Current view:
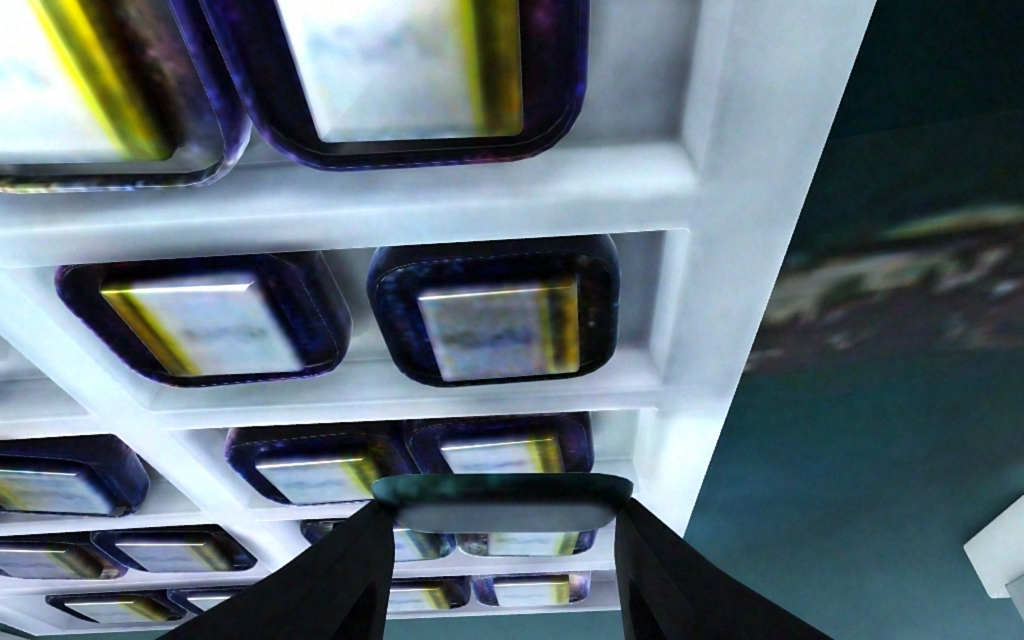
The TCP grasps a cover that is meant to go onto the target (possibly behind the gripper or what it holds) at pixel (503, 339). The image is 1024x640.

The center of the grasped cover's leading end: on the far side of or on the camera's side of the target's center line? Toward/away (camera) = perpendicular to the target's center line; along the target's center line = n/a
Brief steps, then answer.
Leading end at [503, 498], target at [503, 339]
Gap along the axis ≈ 23.3 mm
Pushed straight on, it lands at [502, 396]
Its miss has a component of 56.5 px away from the camera
Scale that way ≈ 2.94 px/mm
Offset = 56.5 / 2.94 = 19.2 mm
Answer: far side
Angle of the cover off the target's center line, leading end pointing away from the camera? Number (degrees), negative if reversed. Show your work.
If it were straight, the cover would be seen about 65° from end-on
It's seen about 78° from end-on
Its back end leans 78 - 65 = 13° away from the camera, so its leading end points towards the camera
Answer: -13
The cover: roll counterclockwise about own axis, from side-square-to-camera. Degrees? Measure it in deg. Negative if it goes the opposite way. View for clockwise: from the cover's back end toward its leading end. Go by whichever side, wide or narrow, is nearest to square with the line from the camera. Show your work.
Across its leading end, its midline runs from [382, 499] to [625, 497]
Square to the camera, that would run from [381, 498] to [624, 497]
So it's rolled about 1° counterclockwise
Answer: 1
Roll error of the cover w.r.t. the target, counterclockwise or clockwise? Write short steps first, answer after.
Across its leading end, its midline runs from [382, 499] to [625, 497]
Matched to the target, that would run from [385, 501] to [626, 494]
So it's rolled about 5° clockwise
Answer: clockwise
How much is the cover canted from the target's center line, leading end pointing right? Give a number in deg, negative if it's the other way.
1
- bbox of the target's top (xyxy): [412, 283, 580, 385]
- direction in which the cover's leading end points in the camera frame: [-0.01, -0.88, 0.48]
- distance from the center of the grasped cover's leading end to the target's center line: 19.2 mm
